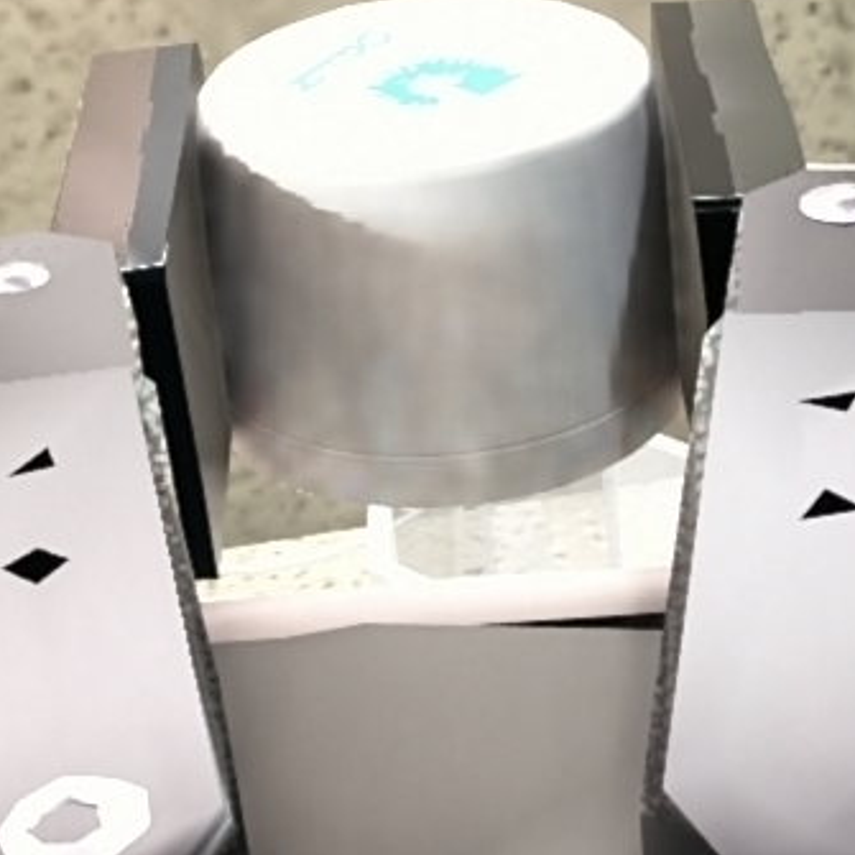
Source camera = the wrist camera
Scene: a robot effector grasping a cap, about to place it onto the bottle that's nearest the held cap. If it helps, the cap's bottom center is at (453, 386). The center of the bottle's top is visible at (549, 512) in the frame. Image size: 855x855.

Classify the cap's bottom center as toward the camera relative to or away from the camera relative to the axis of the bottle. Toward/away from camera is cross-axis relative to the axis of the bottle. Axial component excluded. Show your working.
Bottom at (453, 386), bottle at (549, 512)
Gap along the axis ≈ 9.7 mm
Pushed straight on, it lands at (465, 507)
Its miss has a component of 13.2 px away from the camera
Scale that way ≈ 7.42 px/mm
Offset = 13.2 / 7.42 = 1.8 mm
=> away
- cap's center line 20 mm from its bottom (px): (426, 119)
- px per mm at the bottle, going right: 14.4
